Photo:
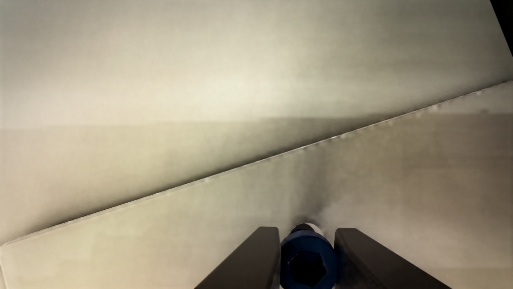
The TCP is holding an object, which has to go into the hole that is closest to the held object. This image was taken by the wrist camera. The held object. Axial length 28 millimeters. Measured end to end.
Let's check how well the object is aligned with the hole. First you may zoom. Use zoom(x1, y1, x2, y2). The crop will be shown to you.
zoom(260, 189, 360, 289)
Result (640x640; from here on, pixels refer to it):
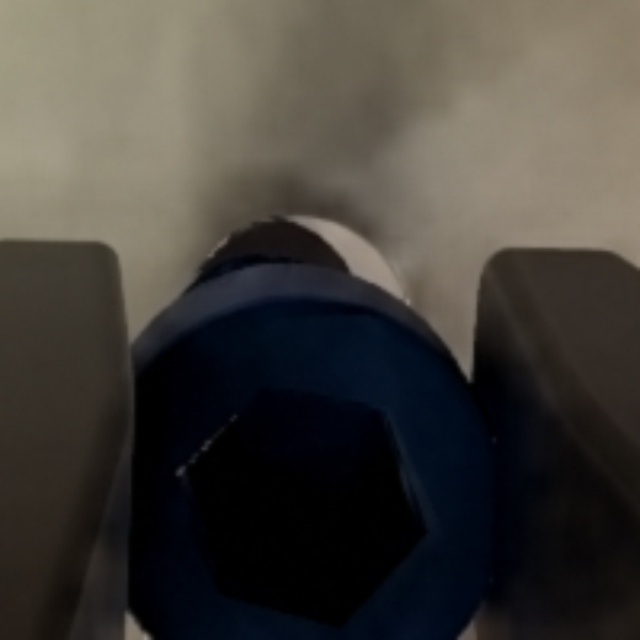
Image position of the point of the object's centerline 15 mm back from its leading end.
[280, 426]
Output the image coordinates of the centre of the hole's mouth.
[297, 332]
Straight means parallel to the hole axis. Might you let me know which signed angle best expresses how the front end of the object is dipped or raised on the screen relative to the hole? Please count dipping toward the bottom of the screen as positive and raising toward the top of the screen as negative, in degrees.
-6°
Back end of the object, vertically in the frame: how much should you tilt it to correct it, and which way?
6°, up
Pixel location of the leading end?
[262, 357]
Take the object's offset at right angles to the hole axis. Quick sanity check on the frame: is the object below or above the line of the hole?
Below
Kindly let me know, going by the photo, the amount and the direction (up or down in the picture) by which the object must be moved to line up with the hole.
Up, 0.9 mm
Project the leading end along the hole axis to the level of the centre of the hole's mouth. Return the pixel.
[257, 355]
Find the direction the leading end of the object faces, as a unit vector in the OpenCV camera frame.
[0.04, 0.03, 1.00]
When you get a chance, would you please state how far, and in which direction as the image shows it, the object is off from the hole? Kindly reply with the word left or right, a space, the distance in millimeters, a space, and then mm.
left 1.6 mm
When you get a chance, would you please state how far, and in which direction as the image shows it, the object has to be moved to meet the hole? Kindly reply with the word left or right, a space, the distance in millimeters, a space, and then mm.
right 1.6 mm
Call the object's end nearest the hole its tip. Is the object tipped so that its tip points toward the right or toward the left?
Its tip points toward the right.
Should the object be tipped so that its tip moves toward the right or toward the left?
Its tip should move toward the left.
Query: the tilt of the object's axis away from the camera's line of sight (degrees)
9
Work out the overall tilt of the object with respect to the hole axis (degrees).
7
